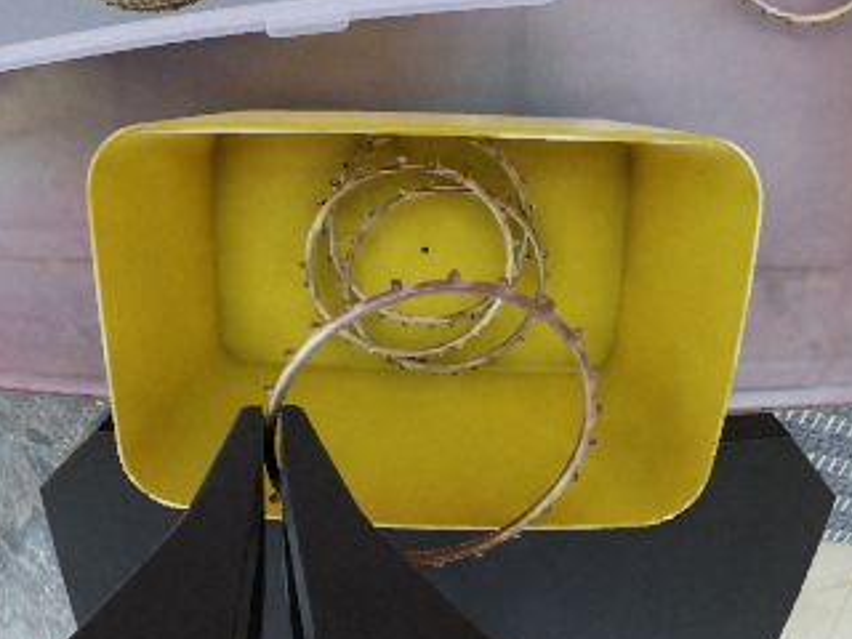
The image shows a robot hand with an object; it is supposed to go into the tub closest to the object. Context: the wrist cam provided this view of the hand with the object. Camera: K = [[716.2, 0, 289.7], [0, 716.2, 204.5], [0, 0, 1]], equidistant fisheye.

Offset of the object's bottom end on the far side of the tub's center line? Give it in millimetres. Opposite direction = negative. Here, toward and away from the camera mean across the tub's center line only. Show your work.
Leading end at (434, 434), tub at (422, 350)
Gap along the axis ≈ 20.6 mm
Pushed straight in, it lands at (433, 377)
Its miss has a component of 27.8 px farther from the camera
Scale that way ≈ 4.81 px/mm
Offset = 27.8 / 4.81 = 5.8 mm
Answer: 5.8

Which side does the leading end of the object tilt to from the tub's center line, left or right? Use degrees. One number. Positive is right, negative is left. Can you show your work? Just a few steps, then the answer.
Leading end at (434, 434)
10 mm back along its center line: (446, 470)
If it were straight, that would be at (434, 468)
The difference has a component of 12.0 px right
At about 6.67 px/mm, that's 12.0 / 6.67 = 1.8 mm
Its rear end leans asin(1.8 / 10) = 10° that way, so its leading end points left
Answer: -10
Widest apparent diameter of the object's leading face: 352 px
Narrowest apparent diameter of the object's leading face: 283 px
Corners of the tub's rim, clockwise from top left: (90, 132), (762, 143), (691, 517), (129, 494)
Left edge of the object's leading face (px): (255, 452)
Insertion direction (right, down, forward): [0.17, -0.23, 0.96]
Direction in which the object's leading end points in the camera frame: [-0.01, -0.27, 0.96]
